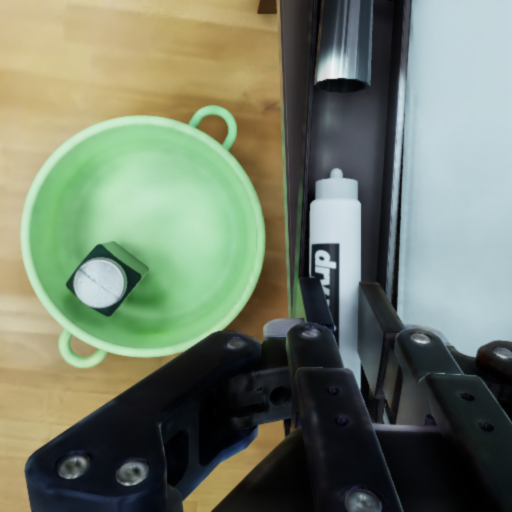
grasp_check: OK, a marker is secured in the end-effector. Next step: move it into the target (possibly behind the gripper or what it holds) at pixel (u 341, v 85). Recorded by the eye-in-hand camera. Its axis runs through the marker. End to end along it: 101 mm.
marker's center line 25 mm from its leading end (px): (336, 239)
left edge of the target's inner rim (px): (318, 85)
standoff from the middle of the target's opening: 27.4 mm
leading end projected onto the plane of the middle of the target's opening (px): (341, 88)
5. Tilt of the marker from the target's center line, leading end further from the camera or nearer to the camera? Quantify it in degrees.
6.9 degrees further
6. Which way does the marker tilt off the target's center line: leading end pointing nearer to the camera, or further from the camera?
further
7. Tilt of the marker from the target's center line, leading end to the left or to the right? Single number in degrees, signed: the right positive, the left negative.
-3.1
